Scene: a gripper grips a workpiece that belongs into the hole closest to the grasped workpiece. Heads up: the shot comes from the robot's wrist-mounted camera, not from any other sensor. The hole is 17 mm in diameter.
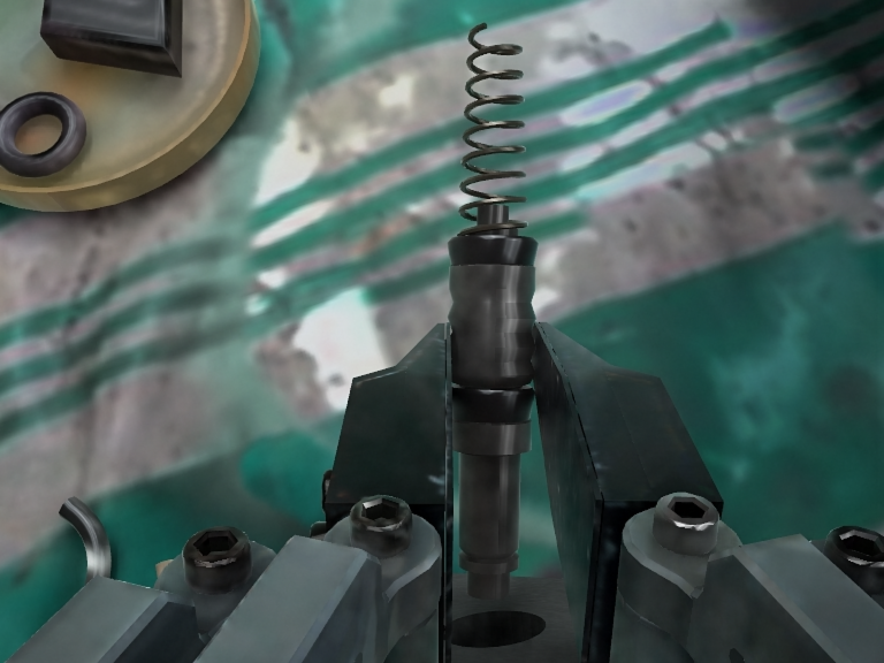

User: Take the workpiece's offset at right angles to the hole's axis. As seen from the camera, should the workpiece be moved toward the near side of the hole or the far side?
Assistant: far

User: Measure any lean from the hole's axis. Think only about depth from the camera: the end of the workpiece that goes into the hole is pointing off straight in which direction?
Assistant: Away from the camera

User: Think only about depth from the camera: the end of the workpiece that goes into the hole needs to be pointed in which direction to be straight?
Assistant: Toward the camera

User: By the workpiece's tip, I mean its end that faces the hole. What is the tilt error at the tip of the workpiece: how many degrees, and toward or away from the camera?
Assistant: 2.4° away from the camera

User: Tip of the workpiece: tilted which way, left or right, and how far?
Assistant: 6.5° to the left

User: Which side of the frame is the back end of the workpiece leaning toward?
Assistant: Right

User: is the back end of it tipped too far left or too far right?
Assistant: right
